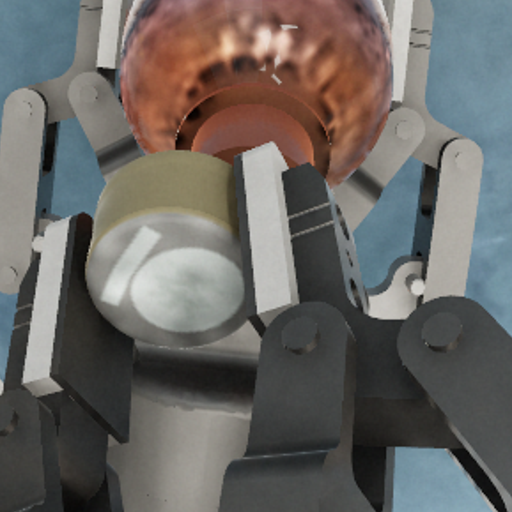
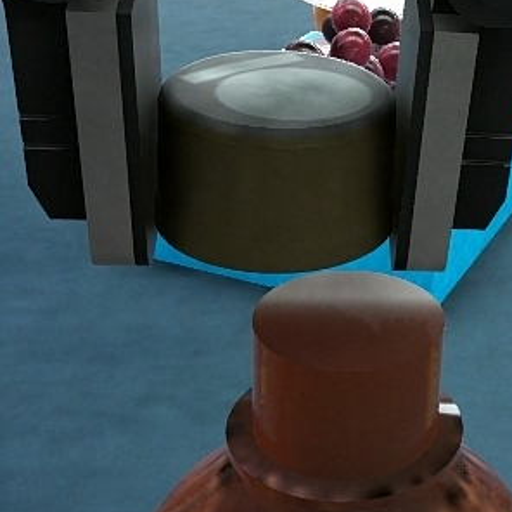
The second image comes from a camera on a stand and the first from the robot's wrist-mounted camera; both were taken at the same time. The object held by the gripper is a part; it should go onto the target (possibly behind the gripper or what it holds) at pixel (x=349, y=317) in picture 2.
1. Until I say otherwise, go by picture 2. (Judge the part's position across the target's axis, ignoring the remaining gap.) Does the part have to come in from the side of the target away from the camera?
Yes
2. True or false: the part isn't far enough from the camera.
False
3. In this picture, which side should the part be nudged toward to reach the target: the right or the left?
It should be nudged toward the right.
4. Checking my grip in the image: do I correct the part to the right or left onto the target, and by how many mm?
Right, 9.6 mm
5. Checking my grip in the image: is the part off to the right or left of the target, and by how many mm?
Left, 9.6 mm
